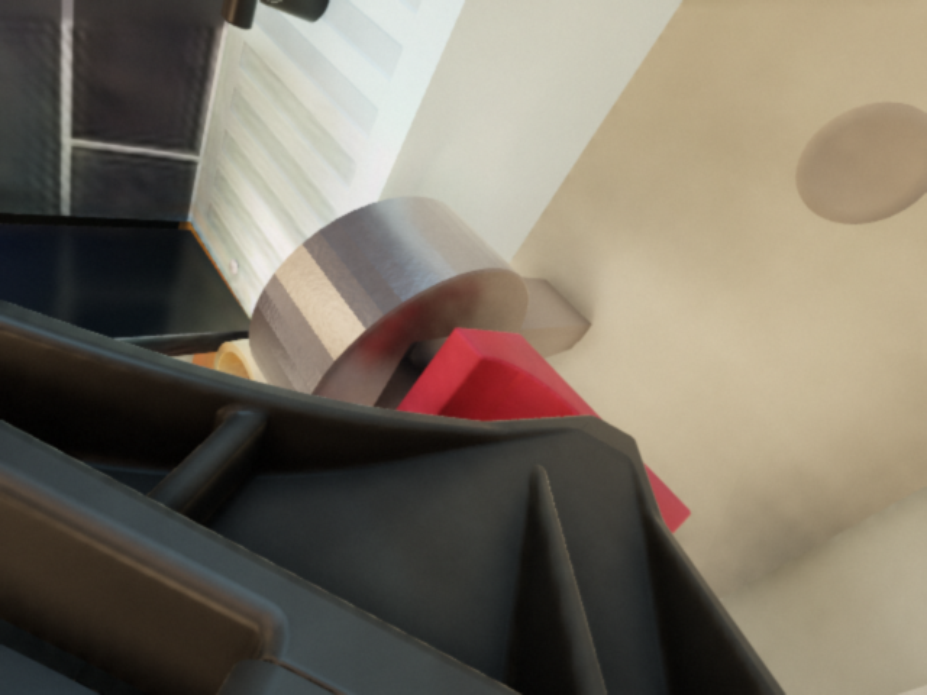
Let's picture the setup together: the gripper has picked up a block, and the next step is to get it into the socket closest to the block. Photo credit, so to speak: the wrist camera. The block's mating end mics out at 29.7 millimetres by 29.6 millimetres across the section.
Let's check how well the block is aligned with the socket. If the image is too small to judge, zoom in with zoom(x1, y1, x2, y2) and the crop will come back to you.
zoom(280, 170, 570, 460)
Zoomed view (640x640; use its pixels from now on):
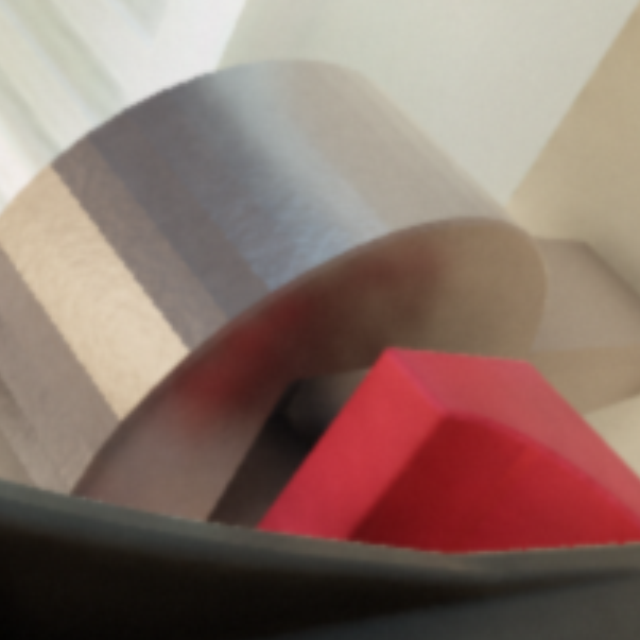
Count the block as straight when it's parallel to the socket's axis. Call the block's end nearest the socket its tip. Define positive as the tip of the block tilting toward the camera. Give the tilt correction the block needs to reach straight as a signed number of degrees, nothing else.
3.8
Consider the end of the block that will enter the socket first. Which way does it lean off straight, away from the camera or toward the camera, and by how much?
Away from the camera, 3.8°
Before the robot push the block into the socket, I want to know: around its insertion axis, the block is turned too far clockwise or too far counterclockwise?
Too far clockwise
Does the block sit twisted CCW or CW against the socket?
It sits twisted 8.8° CW.
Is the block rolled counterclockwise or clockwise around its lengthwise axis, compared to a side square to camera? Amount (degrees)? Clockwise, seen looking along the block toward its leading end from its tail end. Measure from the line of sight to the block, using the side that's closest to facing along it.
Counterclockwise, 28.5°
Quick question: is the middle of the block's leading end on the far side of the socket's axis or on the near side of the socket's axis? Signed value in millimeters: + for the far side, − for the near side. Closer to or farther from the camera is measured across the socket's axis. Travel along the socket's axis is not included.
-9.1
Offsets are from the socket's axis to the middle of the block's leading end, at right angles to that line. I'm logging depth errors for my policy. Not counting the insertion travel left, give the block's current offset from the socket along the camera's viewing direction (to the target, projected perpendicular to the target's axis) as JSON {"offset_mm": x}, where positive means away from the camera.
{"offset_mm": -9.1}
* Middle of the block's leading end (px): [391, 444]
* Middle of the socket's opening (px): [324, 449]
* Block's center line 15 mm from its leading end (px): [467, 536]
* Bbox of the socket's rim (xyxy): [188, 354, 454, 549]
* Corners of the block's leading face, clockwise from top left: [384, 343], [527, 357], [397, 520], [242, 539]
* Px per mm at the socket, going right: 7.7
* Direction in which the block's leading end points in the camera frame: [-0.58, -0.68, 0.45]
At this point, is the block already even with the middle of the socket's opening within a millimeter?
No
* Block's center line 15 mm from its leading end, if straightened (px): [468, 539]
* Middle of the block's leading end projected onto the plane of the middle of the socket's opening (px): [349, 392]
